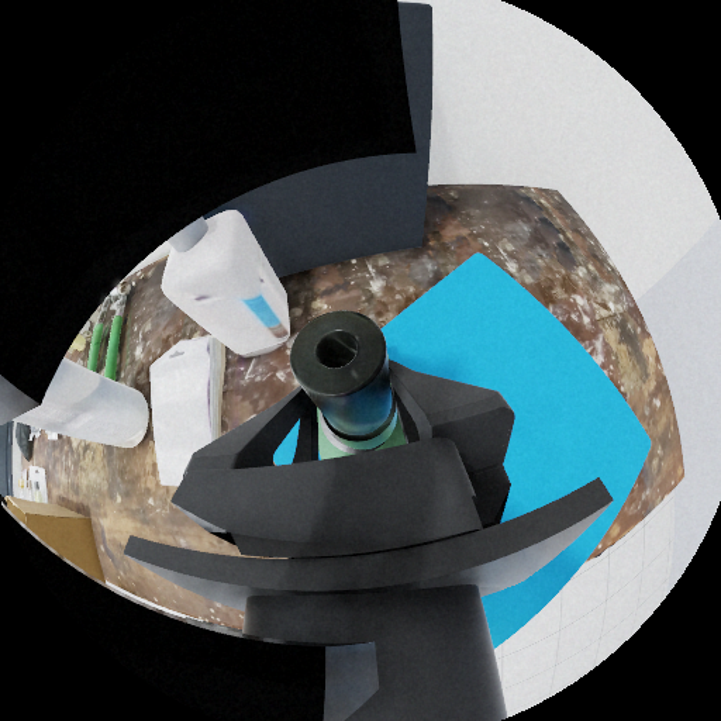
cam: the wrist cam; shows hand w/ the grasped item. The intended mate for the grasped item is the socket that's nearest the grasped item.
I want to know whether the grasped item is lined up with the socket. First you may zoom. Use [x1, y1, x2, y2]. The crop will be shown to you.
[290, 330, 470, 510]
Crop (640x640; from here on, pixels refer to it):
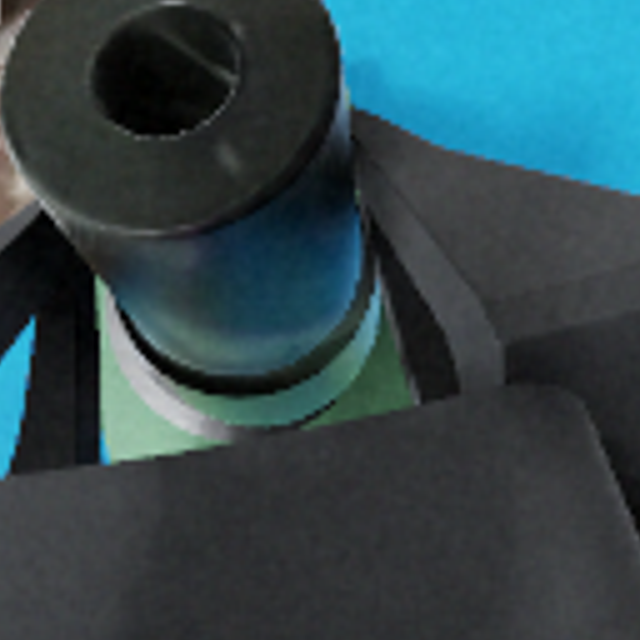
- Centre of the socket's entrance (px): (238, 302)
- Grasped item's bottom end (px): (259, 308)
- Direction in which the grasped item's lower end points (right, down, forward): [0.13, 0.51, 0.85]
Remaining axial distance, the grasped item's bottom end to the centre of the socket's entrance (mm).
Hard to tell from nearly end-on: roughly 1 to 20 mm. A side view would help.
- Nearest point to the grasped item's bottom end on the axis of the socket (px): (230, 290)
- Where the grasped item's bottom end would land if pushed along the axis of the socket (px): (265, 319)
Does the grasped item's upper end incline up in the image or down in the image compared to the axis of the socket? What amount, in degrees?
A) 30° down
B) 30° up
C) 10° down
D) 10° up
D
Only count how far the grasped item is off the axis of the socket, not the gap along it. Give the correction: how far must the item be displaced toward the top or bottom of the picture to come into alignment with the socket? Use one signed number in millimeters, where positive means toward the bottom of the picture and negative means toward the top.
-3.4 mm
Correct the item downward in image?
No
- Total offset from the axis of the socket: 6.4 mm
